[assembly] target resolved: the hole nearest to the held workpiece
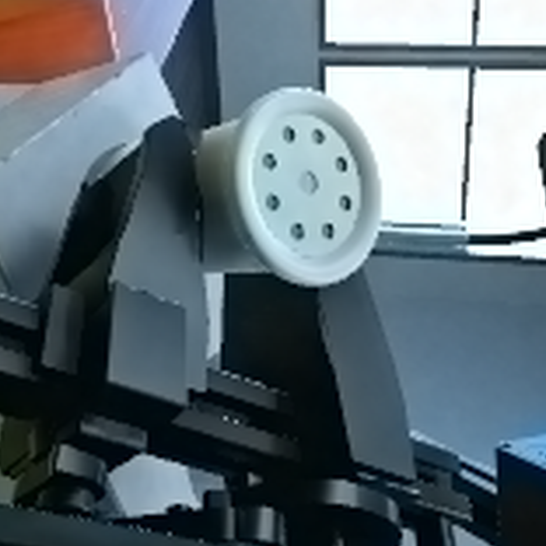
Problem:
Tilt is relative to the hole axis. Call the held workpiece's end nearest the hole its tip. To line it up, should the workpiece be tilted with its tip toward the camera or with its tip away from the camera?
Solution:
Tilt it 19.5° with its tip toward the camera.
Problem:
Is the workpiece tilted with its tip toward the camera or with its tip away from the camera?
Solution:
It's tilted 19.5° with its tip away from the camera.
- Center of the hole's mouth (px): (134, 225)
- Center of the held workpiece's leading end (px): (157, 211)
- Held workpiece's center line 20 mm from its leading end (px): (210, 201)
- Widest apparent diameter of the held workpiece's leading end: 152 px
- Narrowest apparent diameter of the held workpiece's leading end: 127 px
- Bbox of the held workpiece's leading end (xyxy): [90, 138, 218, 290]
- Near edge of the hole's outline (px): (75, 234)
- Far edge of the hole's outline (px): (184, 217)
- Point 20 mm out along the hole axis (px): (209, 214)
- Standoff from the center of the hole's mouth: 7.3 mm
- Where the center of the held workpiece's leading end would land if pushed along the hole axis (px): (131, 215)
